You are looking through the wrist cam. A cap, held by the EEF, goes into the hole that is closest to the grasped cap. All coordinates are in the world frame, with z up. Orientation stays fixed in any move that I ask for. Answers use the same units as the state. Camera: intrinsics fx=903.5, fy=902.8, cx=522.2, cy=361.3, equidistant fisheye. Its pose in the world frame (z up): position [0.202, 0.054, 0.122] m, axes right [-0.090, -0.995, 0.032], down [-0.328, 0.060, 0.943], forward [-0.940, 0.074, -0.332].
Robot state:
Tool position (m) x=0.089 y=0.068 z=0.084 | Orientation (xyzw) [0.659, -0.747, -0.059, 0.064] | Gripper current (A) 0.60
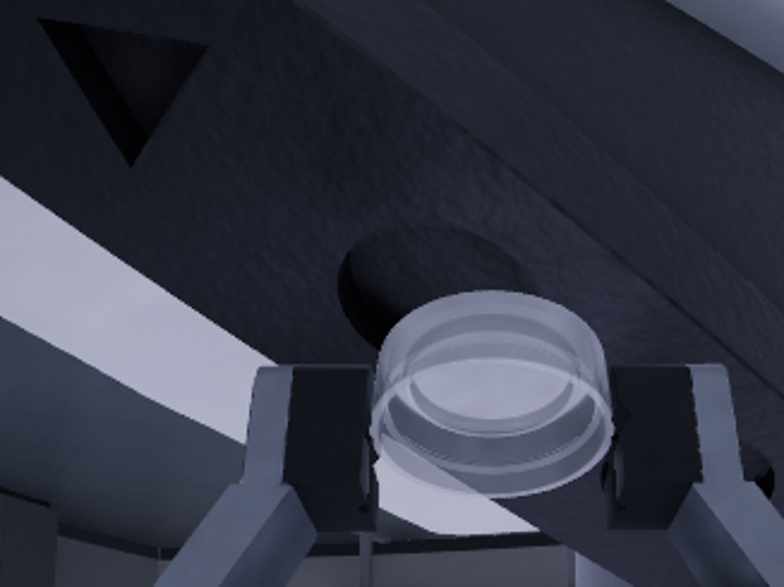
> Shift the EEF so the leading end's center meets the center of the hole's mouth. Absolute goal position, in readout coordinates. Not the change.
x=0.079 y=0.078 z=0.070

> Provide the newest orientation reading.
[0.659, -0.747, -0.059, 0.064]
